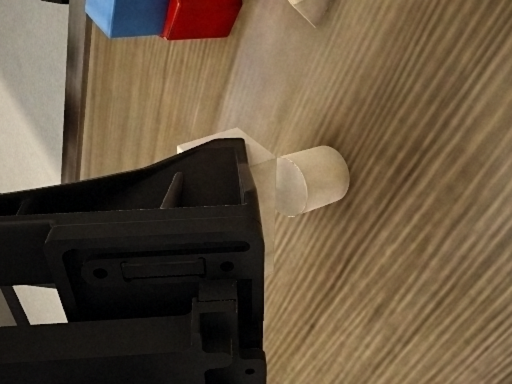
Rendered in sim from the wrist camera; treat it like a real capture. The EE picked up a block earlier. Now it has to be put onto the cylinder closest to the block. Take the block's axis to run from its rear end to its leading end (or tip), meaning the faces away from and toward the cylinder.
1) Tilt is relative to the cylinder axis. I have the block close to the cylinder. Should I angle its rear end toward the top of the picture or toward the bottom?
Top
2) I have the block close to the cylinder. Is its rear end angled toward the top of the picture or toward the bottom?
Bottom
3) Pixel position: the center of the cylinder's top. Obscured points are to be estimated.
(284, 187)
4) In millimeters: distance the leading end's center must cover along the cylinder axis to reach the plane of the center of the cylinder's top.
20.1 mm
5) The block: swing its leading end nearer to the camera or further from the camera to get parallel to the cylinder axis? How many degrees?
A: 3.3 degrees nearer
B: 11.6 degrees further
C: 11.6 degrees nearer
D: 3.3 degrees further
B
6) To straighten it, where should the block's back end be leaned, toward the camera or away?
It should be leaned toward the camera.
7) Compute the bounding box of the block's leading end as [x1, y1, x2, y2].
[237, 126, 277, 273]
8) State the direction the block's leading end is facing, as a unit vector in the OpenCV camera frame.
[0.84, -0.32, 0.44]
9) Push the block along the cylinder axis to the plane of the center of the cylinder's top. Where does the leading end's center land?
(289, 191)
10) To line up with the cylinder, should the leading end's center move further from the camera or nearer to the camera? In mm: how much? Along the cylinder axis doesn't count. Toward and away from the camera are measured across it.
further, 2.3 mm
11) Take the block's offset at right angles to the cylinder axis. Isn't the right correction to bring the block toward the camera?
No
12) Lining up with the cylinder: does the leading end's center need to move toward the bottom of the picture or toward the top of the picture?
up
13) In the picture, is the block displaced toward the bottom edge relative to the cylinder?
Yes
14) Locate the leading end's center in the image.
(256, 202)
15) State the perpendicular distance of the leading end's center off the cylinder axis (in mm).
3.5 mm
